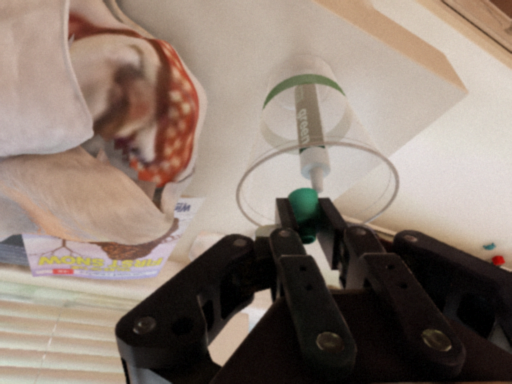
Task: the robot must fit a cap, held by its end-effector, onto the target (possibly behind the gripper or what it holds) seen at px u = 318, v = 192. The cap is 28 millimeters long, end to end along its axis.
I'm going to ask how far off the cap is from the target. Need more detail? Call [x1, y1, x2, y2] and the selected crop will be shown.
[260, 150, 360, 250]
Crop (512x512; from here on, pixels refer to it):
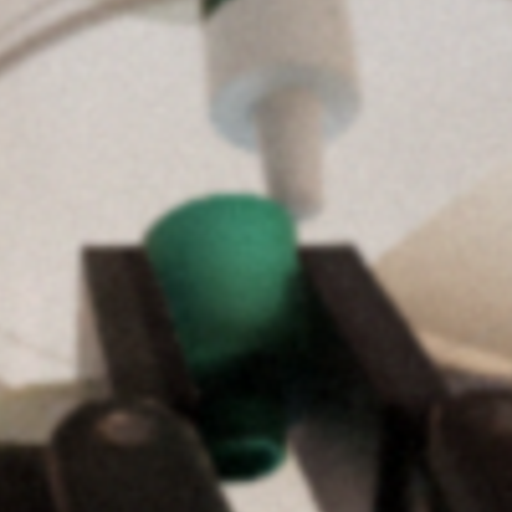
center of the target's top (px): [299, 218]
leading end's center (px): [216, 237]
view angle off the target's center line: 55 deg
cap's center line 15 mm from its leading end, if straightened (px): [227, 354]
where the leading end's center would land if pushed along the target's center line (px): [214, 215]
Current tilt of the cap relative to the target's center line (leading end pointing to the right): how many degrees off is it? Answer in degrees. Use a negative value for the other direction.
0
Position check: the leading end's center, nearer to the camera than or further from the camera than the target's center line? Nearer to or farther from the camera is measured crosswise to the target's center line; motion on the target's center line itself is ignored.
nearer
